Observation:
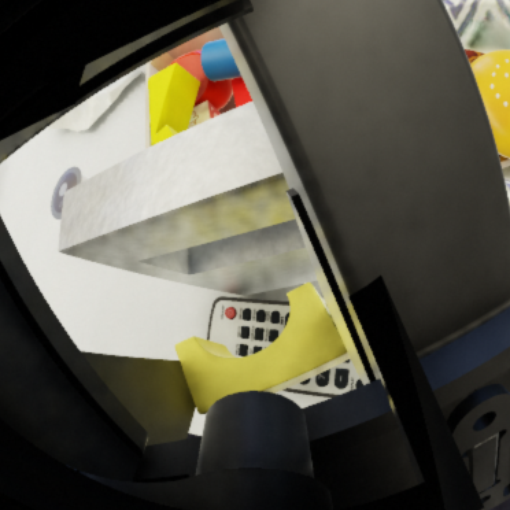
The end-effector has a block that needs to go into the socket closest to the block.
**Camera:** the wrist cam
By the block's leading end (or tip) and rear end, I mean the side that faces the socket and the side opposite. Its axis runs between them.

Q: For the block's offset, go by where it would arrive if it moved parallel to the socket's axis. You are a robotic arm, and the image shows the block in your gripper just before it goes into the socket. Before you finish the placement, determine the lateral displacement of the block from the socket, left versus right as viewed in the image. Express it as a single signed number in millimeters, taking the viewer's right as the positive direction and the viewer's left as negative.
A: +4.8 mm
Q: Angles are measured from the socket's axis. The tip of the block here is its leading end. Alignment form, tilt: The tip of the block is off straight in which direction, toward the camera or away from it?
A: The tip is off straight by 13.7° away from the camera.
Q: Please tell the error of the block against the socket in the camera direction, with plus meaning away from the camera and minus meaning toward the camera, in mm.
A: +24.1 mm
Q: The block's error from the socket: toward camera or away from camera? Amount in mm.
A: Away from camera, 24.1 mm.
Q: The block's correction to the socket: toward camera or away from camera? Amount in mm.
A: Toward camera, 24.1 mm.
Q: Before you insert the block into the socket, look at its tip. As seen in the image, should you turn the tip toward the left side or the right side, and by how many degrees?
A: The right side, 13.6 degrees
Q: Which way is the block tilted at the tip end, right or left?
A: Left
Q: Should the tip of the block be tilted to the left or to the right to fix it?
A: The tip should be tilted to the right.
